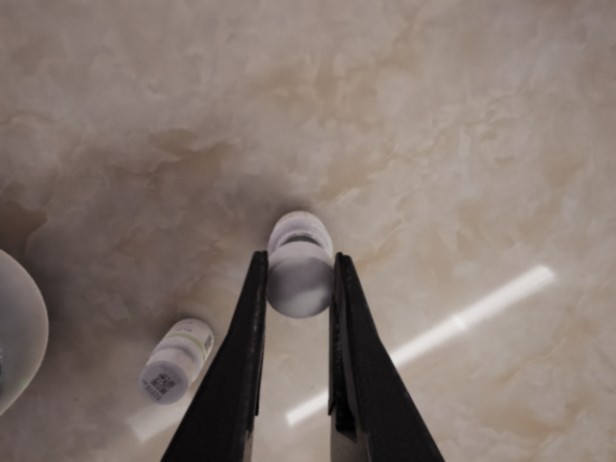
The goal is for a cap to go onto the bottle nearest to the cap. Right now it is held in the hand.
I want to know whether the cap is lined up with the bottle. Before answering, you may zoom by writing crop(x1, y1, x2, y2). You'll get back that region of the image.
crop(220, 200, 350, 330)
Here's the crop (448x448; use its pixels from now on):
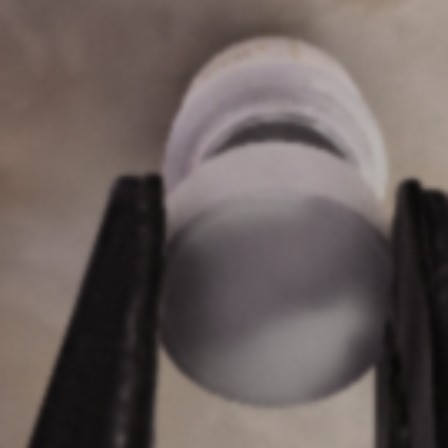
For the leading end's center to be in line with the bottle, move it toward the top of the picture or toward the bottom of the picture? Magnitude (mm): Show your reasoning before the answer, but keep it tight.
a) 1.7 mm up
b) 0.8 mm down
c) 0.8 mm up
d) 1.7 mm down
Leading end at (274, 249), bottle at (278, 200)
Gap along the axis ≈ 18.2 mm
Pushed straight on, it lands at (272, 212)
Its miss has a component of 12.1 px toward the bottom of the picture
Scale that way ≈ 7.13 px/mm
Offset = 12.1 / 7.13 = 1.7 mm
Answer: a
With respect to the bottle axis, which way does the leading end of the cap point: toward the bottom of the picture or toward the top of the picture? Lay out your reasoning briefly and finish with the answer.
Leading end at (274, 249)
10 mm back along its center line: (276, 292)
If it were straight, that would be at (275, 273)
The difference has a component of 19.0 px toward the bottom of the picture
At about 8.53 px/mm, that's 19.0 / 8.53 = 2.2 mm
Its tail end leans asin(2.2 / 10) = 13° that way, so its leading end points toward the top of the picture
Answer: up
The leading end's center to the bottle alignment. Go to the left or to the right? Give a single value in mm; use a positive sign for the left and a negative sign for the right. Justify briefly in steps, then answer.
Leading end at (274, 249), bottle at (278, 200)
Gap along the axis ≈ 18.2 mm
Pushed straight on, it lands at (272, 212)
Its miss has a component of 5.8 px to the left
Scale that way ≈ 7.32 px/mm
Offset = 5.8 / 7.32 = 0.8 mm
Answer: -0.8
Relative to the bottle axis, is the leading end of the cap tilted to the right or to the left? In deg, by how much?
left, 1°
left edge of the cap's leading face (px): (155, 251)
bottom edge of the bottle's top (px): (278, 287)
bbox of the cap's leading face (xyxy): [155, 140, 391, 349]
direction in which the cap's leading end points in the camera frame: [-0.05, -0.37, 0.93]
